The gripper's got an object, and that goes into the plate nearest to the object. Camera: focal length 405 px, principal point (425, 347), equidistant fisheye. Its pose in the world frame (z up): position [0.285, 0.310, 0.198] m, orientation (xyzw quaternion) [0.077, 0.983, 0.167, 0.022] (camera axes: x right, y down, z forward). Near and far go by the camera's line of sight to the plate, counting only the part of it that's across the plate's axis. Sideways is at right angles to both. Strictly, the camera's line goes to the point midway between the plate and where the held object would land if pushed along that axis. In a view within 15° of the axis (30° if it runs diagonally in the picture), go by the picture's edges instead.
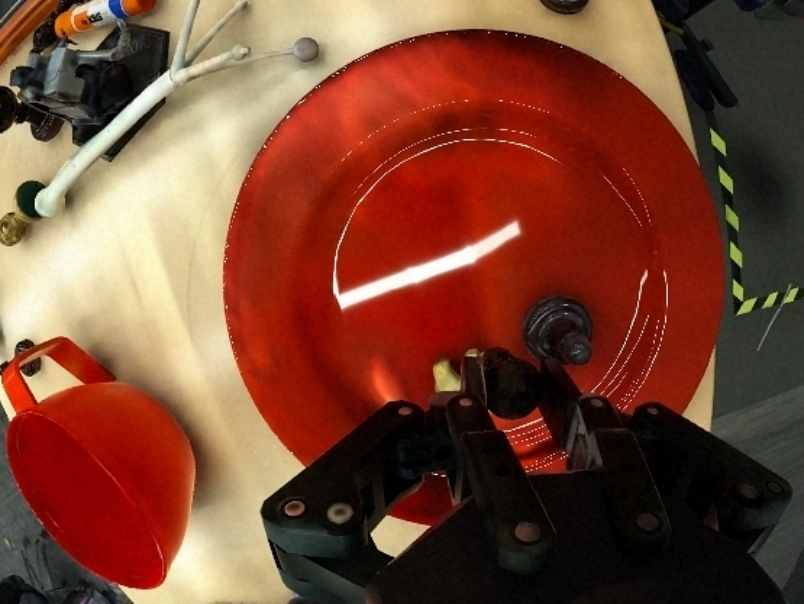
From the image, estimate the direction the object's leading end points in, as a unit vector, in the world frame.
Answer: [0.04, 0.05, -1.00]

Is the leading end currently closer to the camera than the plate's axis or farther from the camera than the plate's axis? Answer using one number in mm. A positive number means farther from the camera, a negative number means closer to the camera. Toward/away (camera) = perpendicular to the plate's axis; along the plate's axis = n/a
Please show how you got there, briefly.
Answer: Leading end at (497, 363), plate at (493, 300)
Gap along the axis ≈ 0.6 mm
Pushed straight in, it lands at (497, 362)
Its miss has a component of 57.9 px farther from the camera
Scale that way ≈ 2.04 px/mm
Offset = 57.9 / 2.04 = 28.4 mm
=> 28.4

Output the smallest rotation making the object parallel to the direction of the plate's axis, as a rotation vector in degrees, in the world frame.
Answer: [-3, 2, 0]

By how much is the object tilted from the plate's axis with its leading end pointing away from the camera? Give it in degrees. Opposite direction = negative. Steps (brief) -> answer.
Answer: If it were straight, the object would be seen about 23° from end-on
It's seen about 21° from end-on
Its rear end leans 23 - 21 = 2° closer to the camera, so its leading end points farther from the camera
=> 2

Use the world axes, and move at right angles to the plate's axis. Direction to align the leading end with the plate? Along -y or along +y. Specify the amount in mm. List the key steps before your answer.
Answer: Move right ≈ 11.4 mm, along [-0.95, -0.33, 0.00]
Move farther from the camera ≈ -28.4 mm, along [-0.33, 0.95, 0.00]
y: 11.4 × -0.33 + -28.4 × 0.95 = -30.7 mm
=> 30.7 mm -y

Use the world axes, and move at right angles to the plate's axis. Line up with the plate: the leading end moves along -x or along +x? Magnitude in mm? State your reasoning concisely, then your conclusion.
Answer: Move right ≈ 11.4 mm, along [-0.95, -0.33, 0.00]
Move farther from the camera ≈ -28.4 mm, along [-0.33, 0.95, 0.00]
x: 11.4 × -0.95 + -28.4 × -0.33 = -1.5 mm
=> 1.5 mm -x

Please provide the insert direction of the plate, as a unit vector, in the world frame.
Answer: [0.00, 0.00, -1.00]

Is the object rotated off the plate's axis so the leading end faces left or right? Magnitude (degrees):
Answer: 3 deg left
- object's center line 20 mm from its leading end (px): (506, 377)
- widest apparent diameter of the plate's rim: 448 px
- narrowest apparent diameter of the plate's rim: 436 px
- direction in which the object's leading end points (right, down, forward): [-0.01, -0.28, 0.96]
